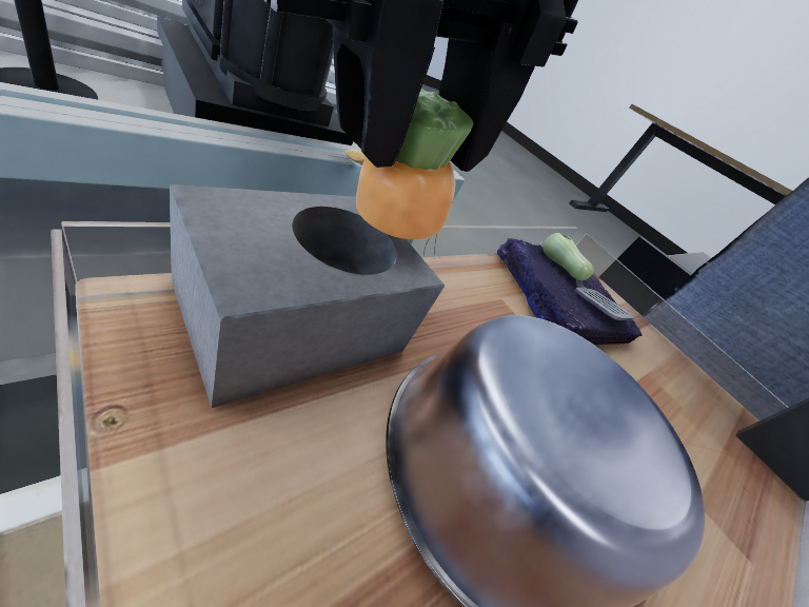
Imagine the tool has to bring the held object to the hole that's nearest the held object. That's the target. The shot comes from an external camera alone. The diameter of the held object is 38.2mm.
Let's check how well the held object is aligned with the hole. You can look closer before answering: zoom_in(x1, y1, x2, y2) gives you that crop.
zoom_in(210, 80, 470, 340)
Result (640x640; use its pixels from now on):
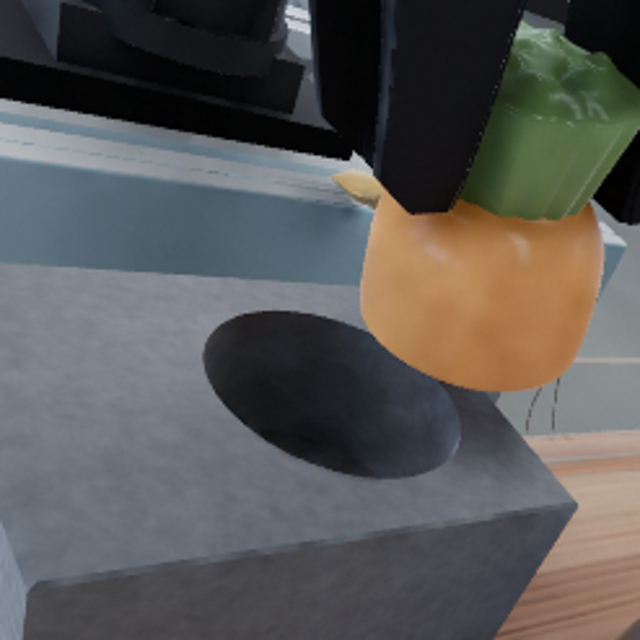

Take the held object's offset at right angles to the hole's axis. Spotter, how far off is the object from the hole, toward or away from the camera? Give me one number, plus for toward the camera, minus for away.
-13 mm

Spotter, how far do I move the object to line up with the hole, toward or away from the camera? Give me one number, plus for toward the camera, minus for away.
+13 mm

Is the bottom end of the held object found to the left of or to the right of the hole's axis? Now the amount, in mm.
Right, 16 mm

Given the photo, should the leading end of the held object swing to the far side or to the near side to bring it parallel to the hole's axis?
Near side

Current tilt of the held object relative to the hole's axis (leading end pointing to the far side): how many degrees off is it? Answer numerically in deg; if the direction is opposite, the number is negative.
6.5

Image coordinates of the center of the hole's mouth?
(338, 388)

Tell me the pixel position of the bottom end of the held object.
(469, 326)

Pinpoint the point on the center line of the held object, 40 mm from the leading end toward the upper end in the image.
(533, 78)

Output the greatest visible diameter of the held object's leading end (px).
221 px

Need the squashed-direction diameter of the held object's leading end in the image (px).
119 px

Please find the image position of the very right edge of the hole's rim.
(460, 440)

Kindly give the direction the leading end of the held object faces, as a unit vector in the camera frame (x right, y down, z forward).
[-0.23, 0.66, 0.71]

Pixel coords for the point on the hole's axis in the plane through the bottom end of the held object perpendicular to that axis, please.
(363, 318)

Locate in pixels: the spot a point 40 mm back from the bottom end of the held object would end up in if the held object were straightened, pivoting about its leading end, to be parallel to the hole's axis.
(577, 87)

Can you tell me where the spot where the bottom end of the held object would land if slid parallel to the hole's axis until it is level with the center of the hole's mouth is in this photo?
(440, 390)
